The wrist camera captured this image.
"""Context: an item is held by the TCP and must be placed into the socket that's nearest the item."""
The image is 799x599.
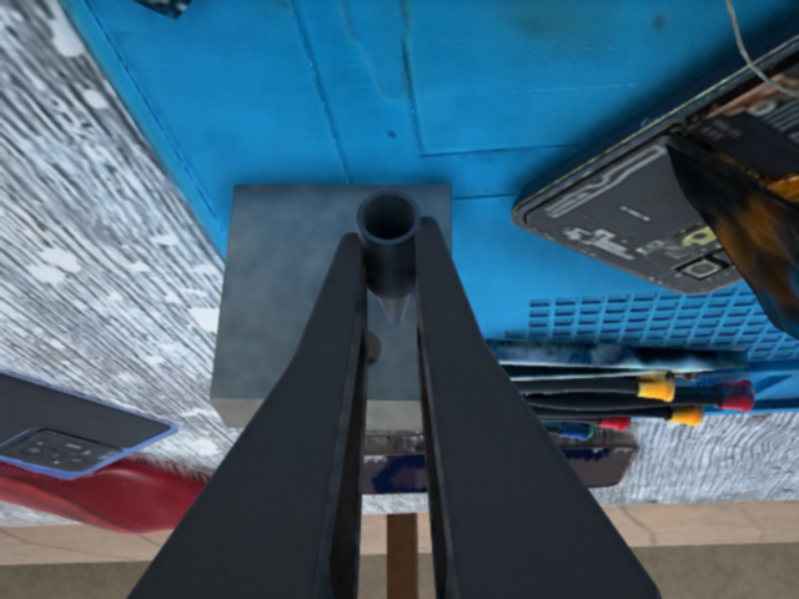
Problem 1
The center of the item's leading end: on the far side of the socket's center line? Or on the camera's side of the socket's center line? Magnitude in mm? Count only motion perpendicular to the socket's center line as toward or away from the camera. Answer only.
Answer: 4.6 mm to the camera's side

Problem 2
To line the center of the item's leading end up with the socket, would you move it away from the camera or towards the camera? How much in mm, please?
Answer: 4.6 mm away

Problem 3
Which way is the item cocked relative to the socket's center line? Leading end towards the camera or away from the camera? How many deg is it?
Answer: 0.2° away

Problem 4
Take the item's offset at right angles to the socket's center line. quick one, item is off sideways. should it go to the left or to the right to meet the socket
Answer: to the left

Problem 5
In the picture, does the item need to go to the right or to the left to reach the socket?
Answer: It needs to go to the left.

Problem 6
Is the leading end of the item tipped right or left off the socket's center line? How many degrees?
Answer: 0.3° left
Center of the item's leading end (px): [395, 319]
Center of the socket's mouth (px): [359, 348]
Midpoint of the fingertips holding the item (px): [389, 246]
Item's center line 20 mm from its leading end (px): [393, 273]
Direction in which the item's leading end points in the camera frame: [0.01, 0.43, 0.90]

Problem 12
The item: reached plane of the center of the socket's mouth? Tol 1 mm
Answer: No
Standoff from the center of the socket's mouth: 24.2 mm
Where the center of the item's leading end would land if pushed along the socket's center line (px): [397, 363]
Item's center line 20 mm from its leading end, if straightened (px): [392, 273]
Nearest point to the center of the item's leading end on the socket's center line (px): [352, 302]
